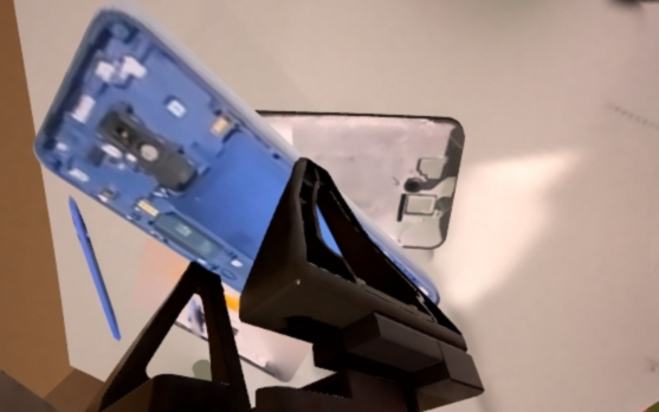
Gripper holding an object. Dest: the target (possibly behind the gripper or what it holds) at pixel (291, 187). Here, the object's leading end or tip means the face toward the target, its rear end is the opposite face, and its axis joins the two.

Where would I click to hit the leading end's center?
(258, 222)
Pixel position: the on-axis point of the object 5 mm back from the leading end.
(255, 229)
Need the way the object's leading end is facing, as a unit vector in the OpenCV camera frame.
[0.13, -0.66, 0.74]
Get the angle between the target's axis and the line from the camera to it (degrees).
28.3°
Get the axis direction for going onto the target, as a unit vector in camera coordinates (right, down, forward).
[0.31, -0.49, 0.82]
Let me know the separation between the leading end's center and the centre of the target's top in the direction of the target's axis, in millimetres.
49.4 mm
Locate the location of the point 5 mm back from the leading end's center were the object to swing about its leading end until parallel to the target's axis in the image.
(253, 227)
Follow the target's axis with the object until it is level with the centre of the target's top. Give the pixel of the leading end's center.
(292, 185)
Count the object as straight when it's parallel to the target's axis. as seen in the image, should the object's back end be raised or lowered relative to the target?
it should be raised.
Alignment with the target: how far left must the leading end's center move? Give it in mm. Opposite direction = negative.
1.0
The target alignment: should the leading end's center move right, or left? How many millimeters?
Left, 1.0 mm
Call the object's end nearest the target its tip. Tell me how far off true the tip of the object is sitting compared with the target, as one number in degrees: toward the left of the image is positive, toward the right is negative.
10.2°
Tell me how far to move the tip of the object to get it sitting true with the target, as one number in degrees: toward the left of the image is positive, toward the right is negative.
-10.2°
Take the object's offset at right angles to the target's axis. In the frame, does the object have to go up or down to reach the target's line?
It has to go down in the frame.
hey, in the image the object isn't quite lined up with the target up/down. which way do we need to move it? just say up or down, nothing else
down
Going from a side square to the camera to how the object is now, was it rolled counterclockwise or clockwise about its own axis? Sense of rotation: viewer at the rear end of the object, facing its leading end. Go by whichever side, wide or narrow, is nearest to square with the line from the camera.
Clockwise
